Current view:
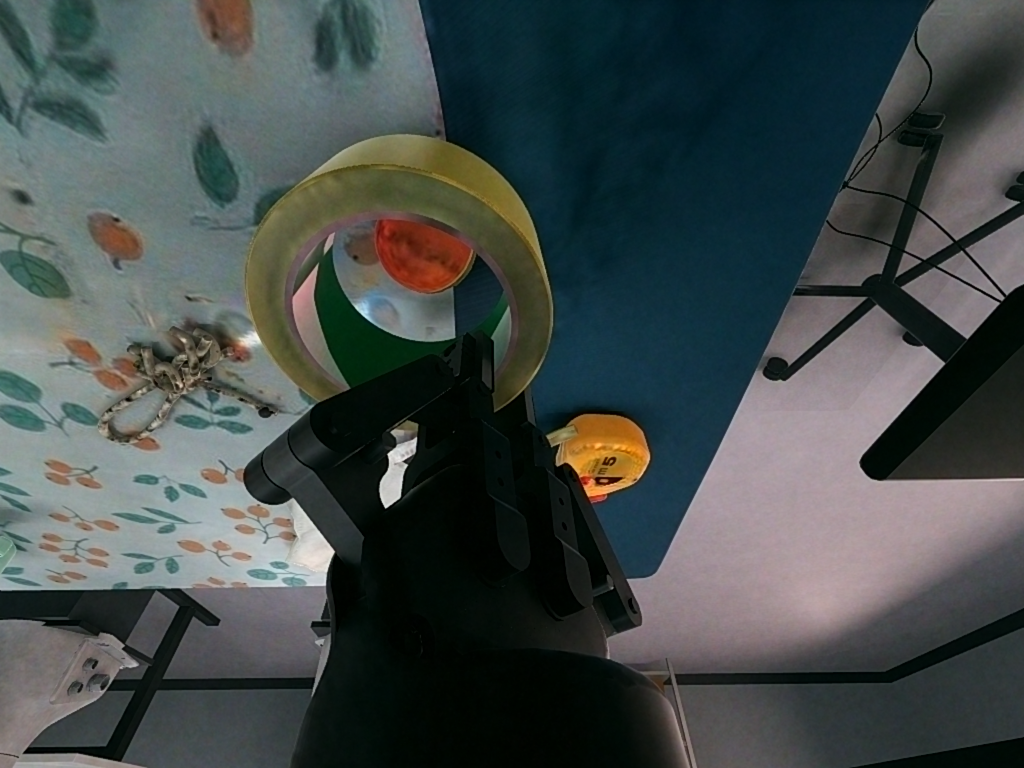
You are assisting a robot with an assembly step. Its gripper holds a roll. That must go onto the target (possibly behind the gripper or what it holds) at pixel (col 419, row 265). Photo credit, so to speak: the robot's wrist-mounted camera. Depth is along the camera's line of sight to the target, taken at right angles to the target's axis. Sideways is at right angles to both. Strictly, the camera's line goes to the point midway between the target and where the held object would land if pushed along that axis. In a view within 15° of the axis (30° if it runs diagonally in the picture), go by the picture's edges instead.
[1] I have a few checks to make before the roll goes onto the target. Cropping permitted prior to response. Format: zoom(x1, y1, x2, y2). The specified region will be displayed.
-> zoom(260, 50, 610, 400)
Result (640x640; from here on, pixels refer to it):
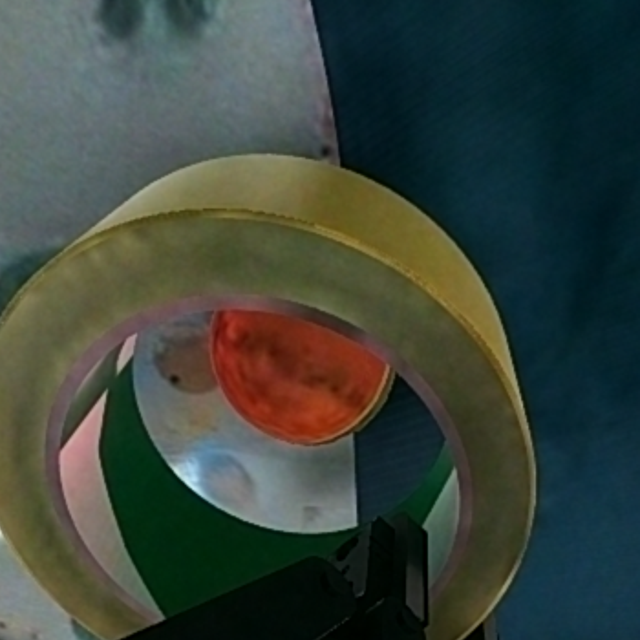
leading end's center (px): (295, 402)
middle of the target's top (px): (291, 393)
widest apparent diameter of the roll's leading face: 463 px
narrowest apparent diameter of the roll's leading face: 405 px
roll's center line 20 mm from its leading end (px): (284, 441)
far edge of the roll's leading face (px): (244, 567)
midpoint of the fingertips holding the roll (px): (416, 589)
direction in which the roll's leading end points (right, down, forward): [-0.04, -0.63, 0.78]
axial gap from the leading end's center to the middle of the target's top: 6.3 mm
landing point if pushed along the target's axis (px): (299, 389)
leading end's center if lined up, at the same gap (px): (287, 406)

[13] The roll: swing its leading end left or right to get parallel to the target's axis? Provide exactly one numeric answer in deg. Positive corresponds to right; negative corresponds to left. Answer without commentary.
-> 0.4

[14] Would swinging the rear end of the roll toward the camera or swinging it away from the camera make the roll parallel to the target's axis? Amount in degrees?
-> 4.5° away

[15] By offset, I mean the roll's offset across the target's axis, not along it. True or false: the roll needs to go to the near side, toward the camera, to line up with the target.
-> False

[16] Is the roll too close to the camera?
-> Yes.
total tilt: 4.5°
